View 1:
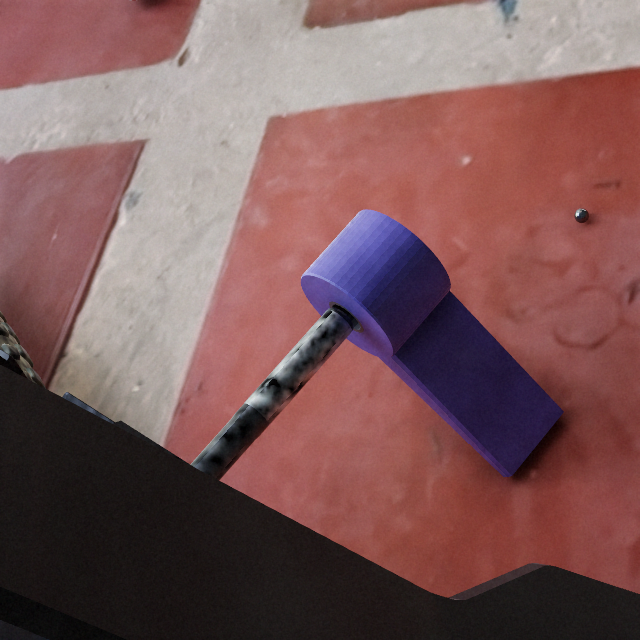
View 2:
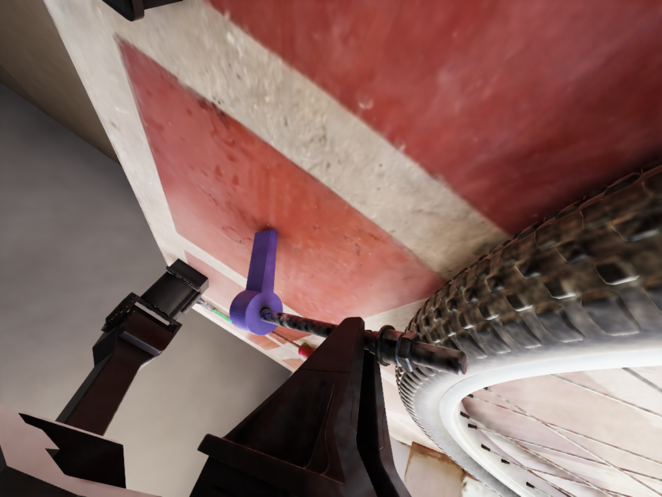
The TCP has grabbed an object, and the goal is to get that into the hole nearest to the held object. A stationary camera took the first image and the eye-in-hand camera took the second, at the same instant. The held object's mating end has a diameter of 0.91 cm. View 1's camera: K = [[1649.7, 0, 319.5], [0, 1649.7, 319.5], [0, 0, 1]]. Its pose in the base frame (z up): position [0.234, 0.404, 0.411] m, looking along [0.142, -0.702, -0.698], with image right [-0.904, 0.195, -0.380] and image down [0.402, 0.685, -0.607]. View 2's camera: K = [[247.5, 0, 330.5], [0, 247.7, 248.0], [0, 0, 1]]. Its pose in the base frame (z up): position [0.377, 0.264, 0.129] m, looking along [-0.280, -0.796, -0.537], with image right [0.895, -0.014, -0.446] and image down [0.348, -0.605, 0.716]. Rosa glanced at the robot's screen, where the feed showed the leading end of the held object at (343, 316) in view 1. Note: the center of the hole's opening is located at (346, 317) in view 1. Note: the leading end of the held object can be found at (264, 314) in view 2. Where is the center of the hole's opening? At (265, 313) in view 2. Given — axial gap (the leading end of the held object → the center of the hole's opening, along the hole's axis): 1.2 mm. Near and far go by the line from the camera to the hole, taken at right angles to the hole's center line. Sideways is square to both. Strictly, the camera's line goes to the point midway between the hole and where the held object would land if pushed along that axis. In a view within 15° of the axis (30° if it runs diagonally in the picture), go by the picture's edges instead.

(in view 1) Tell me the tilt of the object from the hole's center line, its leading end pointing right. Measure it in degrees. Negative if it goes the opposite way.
0

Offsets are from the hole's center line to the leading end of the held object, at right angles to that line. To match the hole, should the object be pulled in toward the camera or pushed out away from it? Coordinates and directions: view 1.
Pushed out

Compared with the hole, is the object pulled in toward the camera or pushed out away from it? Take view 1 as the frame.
Pulled in

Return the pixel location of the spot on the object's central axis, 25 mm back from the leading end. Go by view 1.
(285, 381)

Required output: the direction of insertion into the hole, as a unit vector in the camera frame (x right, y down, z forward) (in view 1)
[0.64, -0.72, 0.28]

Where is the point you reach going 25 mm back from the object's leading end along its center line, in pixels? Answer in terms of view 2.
(283, 319)

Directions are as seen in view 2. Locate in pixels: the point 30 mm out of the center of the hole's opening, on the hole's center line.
(288, 318)

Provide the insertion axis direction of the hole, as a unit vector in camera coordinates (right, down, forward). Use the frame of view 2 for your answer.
[-0.73, 0.05, 0.68]

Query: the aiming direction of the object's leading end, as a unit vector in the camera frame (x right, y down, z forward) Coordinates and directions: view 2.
[-0.73, 0.05, 0.69]

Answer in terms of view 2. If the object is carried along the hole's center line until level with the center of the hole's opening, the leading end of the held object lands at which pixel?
(263, 314)

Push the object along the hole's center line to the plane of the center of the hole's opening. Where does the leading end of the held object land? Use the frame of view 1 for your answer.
(345, 313)
